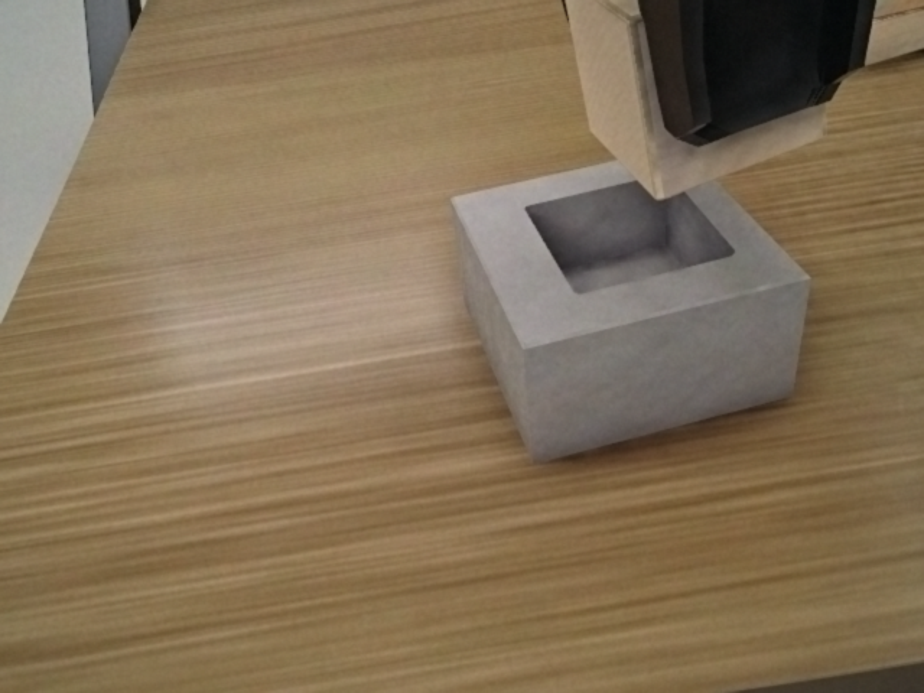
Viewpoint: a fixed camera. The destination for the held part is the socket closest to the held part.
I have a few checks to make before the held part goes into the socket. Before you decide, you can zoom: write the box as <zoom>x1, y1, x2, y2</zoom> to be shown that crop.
<zoom>350, 60, 910, 620</zoom>
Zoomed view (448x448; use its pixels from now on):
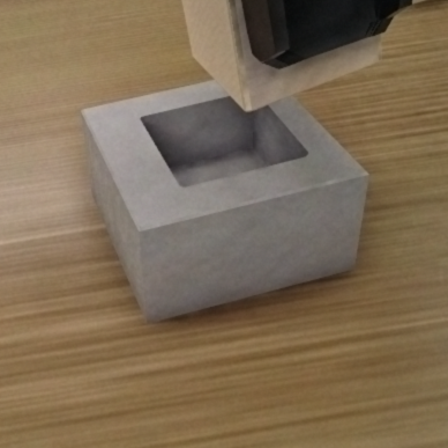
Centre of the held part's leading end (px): (282, 58)
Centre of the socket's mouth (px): (221, 135)
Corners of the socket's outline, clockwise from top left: (138, 116), (254, 90), (314, 155), (180, 188)
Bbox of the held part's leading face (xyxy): [190, 11, 388, 114]
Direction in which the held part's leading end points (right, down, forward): [0.26, 0.75, 0.60]
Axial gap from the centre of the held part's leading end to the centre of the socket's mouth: 23 mm
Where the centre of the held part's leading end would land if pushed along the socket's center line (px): (276, 147)

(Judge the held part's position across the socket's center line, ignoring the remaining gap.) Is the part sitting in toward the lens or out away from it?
in

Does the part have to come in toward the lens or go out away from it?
out

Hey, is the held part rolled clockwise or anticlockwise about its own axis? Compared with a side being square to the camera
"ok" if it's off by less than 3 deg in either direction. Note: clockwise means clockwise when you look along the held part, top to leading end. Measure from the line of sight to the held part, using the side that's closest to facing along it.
Anticlockwise
